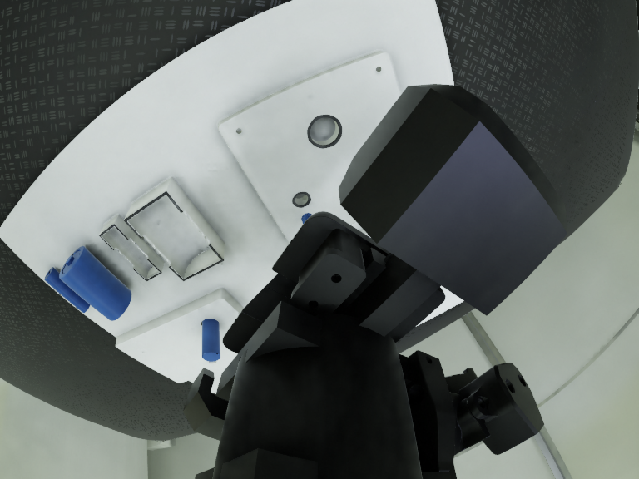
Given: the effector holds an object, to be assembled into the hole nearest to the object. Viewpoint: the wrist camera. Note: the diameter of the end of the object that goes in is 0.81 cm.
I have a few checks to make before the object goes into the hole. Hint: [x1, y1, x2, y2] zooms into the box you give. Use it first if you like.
[250, 160, 350, 260]
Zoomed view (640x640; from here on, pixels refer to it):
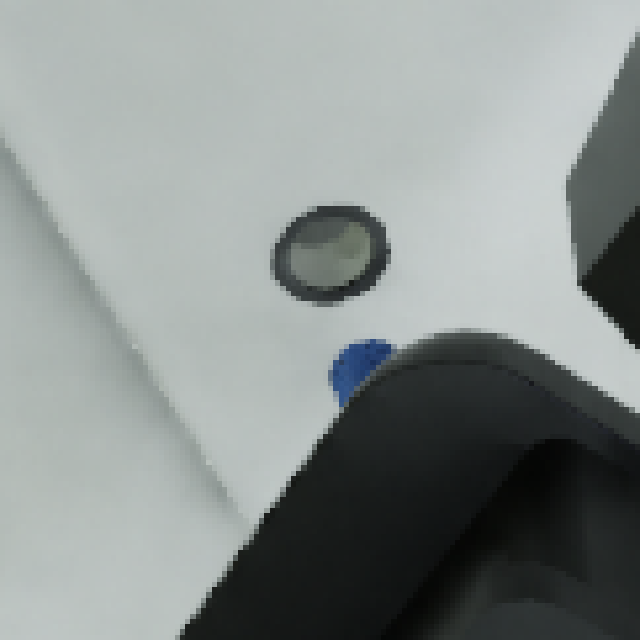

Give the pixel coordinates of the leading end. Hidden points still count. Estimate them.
(367, 370)

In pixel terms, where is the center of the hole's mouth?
(331, 255)

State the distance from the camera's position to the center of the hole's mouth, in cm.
19.8 cm

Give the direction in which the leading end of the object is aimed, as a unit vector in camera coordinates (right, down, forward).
[-0.32, -0.66, 0.68]

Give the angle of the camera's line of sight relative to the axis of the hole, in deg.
33°

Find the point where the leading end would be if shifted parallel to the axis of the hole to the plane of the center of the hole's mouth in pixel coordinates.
(340, 298)

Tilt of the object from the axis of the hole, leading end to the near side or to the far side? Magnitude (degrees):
Hard to tell from this view: probably between 9° to the near side and 21° to the far side. I'd look again from closer, or from another side.

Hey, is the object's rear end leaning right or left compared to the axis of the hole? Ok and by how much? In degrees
Hard to tell from this view: somewhere between 15° left and 16° right. A closer look or another angle would help.

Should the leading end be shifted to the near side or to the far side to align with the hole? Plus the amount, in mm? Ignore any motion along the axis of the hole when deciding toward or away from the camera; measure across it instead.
near side, 5.7 mm

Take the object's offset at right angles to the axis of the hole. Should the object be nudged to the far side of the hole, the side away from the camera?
No

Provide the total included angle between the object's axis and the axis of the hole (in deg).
7°

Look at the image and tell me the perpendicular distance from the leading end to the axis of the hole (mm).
5.7 mm
